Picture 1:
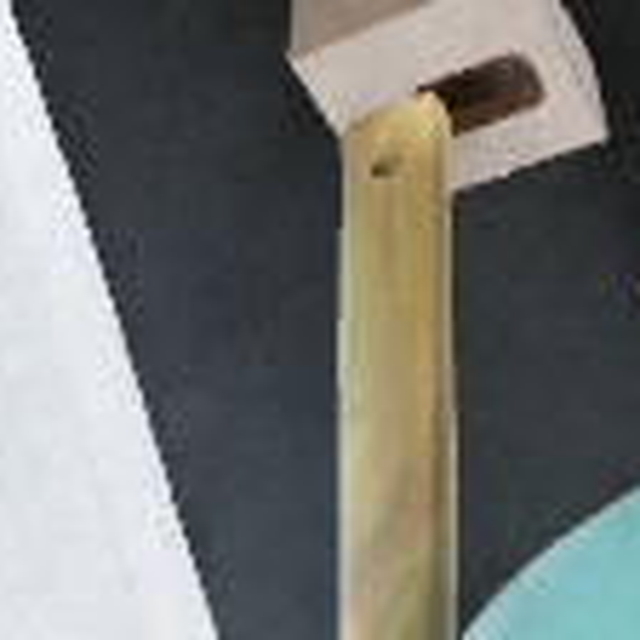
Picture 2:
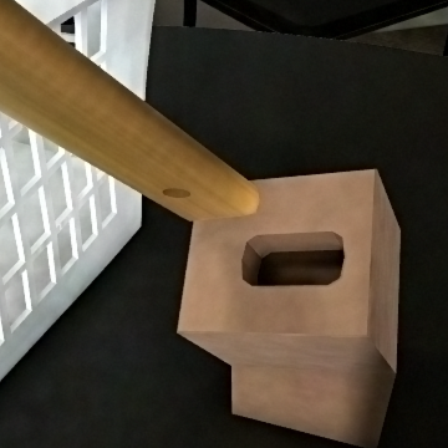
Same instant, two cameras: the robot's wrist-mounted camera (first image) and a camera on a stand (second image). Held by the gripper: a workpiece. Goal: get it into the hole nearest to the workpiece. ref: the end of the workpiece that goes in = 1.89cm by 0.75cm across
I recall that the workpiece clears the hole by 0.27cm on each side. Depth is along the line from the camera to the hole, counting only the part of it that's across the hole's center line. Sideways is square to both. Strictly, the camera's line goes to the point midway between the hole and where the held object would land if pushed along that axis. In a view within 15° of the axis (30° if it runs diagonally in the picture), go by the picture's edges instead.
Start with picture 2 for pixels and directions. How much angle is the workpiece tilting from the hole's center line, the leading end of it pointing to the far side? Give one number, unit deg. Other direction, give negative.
3
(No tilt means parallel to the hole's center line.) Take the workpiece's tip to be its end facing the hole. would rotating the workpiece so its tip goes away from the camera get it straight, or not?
no
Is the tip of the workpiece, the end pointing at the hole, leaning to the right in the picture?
Yes
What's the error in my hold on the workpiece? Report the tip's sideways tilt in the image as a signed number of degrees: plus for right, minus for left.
8°
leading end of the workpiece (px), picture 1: x=394, y=116
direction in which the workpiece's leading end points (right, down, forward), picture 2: [0.50, 0.24, 0.83]
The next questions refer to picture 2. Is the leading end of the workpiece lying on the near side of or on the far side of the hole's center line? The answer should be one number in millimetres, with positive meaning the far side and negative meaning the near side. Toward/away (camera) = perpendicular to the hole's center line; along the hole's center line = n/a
14.5
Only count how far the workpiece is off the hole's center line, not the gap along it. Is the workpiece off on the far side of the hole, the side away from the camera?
Yes
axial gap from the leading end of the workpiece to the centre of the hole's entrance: 12.9 mm
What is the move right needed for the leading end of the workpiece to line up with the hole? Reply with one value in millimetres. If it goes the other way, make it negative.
3.9
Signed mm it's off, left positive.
3.9 mm
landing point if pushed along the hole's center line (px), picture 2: x=243, y=229
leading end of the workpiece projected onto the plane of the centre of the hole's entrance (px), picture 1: x=394, y=87
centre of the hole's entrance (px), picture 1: x=477, y=96
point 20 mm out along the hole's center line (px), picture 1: x=481, y=144
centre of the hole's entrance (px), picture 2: x=291, y=258
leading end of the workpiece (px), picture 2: x=223, y=206
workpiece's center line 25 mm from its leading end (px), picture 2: x=164, y=165
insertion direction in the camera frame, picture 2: [0.43, 0.36, 0.83]
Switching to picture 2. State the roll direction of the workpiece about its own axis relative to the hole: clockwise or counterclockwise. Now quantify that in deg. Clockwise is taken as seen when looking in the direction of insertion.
0°
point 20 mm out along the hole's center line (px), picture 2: x=262, y=223
